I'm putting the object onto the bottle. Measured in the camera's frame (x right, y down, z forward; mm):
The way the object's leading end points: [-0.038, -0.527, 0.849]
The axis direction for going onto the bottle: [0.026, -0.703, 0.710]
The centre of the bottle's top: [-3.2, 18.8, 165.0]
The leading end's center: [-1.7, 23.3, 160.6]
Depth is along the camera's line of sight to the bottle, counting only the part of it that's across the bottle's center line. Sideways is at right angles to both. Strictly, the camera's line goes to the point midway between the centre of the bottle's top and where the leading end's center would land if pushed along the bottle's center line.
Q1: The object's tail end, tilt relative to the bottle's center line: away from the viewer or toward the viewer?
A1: Toward
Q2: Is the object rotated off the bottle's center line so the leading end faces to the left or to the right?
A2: Left
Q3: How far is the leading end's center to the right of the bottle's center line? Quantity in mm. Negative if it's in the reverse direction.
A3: +1.7
